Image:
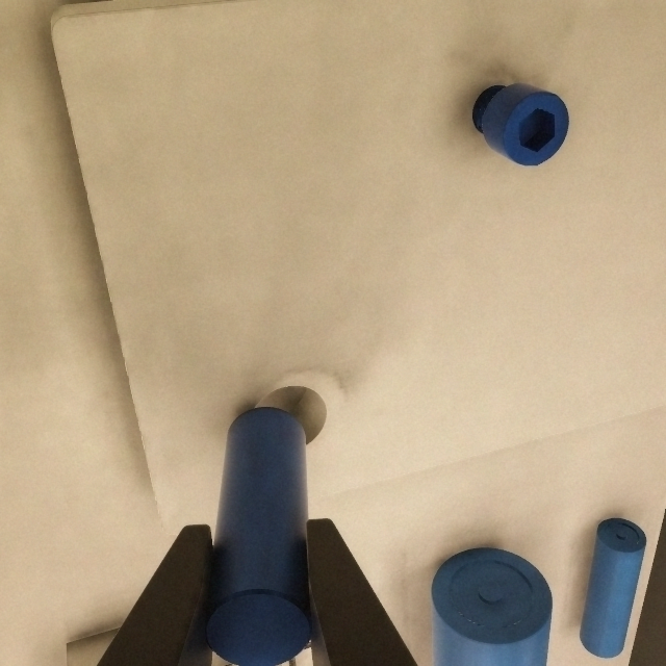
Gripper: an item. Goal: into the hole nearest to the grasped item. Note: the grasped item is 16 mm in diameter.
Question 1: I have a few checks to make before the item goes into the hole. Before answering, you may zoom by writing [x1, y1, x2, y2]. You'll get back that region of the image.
[80, 270, 470, 660]
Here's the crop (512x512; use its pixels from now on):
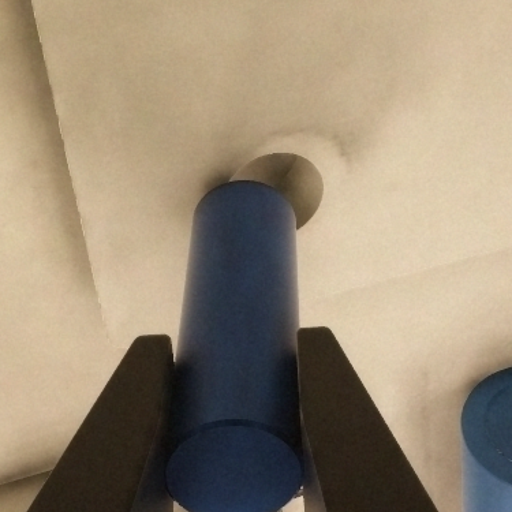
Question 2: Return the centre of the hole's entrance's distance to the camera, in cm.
16.0 cm
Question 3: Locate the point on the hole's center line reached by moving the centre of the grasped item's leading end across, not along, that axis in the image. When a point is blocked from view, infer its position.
(280, 213)
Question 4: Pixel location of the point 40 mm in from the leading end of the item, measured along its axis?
(236, 413)
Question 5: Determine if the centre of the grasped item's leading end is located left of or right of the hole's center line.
left
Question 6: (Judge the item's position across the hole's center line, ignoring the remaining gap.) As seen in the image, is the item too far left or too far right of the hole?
Too far left
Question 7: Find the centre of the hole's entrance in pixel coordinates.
(273, 197)
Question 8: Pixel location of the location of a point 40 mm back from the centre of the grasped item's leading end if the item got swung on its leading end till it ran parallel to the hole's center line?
(323, 414)
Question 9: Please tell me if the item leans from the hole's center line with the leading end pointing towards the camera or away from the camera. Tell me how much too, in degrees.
away, 8°
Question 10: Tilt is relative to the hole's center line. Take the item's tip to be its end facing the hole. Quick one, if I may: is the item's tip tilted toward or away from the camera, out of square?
Away
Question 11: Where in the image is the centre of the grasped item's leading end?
(244, 222)
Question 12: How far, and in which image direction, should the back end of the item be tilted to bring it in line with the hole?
13° to the right
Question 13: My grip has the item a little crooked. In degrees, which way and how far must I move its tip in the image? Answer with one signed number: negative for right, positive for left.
13°
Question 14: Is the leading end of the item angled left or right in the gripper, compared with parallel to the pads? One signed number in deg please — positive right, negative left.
1
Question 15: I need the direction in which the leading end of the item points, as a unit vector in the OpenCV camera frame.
[-0.05, -0.44, 0.89]
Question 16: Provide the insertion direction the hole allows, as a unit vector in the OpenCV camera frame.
[-0.31, -0.47, 0.82]
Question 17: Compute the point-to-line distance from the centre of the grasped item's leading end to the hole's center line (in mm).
5.9 mm
